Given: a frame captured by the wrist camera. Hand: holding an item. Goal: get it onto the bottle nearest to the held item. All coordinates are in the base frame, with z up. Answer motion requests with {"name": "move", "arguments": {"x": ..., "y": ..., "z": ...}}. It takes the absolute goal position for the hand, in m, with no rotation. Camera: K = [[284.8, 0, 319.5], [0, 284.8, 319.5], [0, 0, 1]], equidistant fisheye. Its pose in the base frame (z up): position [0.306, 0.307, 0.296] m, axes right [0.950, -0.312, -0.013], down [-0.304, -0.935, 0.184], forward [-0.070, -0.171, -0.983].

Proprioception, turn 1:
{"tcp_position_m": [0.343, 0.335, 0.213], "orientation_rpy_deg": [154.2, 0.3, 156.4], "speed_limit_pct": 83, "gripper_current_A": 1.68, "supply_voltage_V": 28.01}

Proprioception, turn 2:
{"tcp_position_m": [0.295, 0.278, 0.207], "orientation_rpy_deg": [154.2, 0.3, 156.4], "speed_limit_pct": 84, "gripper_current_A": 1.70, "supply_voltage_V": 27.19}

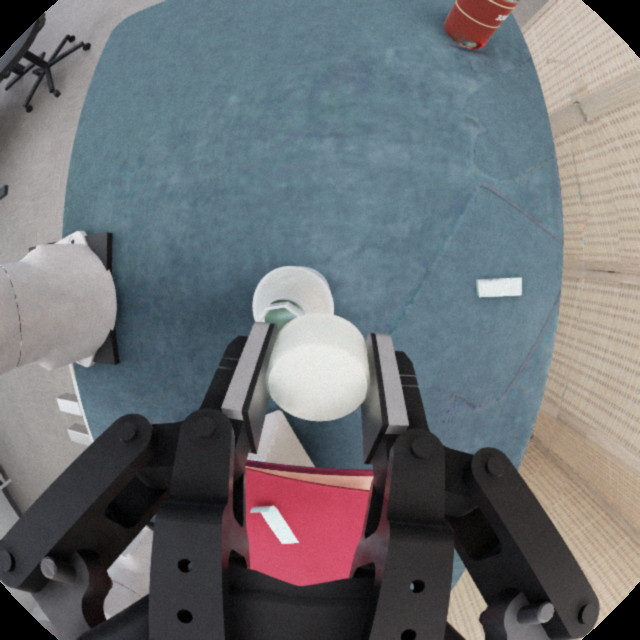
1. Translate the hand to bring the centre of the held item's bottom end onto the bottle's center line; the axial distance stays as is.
{"name": "move", "arguments": {"x": 0.274, "y": 0.282, "z": 0.207}}
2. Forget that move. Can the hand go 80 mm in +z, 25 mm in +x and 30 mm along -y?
{"name": "move", "arguments": {"x": 0.320, "y": 0.248, "z": 0.287}}
